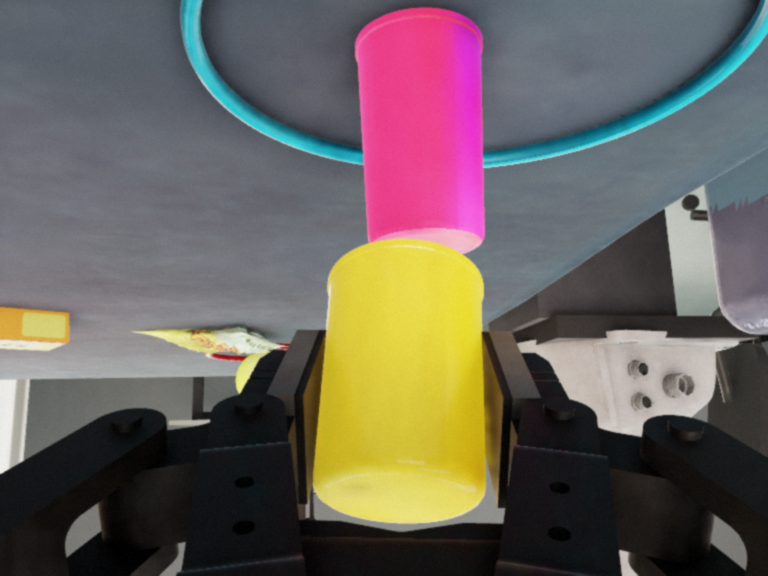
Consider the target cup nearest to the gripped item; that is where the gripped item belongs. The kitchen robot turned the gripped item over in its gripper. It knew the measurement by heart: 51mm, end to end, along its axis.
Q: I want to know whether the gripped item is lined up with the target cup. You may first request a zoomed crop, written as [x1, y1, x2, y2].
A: [230, 126, 680, 576]
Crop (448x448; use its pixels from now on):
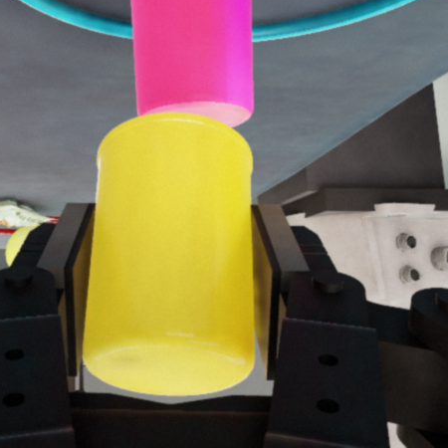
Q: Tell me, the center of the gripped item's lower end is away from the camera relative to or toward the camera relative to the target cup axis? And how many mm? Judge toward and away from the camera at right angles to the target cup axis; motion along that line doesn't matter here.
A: 0.3 mm toward
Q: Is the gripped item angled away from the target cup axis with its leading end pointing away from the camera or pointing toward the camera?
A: Away
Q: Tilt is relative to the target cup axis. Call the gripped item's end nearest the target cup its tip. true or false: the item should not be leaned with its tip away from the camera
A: true
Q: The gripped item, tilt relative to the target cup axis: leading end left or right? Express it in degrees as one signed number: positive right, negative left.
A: 2.7
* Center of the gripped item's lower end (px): x=174, y=161
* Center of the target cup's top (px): x=195, y=120
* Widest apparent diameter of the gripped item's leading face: 154 px
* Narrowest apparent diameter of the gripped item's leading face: 91 px
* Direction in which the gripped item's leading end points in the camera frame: [0.05, -0.81, 0.59]
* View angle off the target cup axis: 74.6 degrees
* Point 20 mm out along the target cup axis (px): x=198, y=201
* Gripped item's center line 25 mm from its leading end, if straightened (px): x=178, y=265
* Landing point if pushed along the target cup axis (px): x=173, y=121
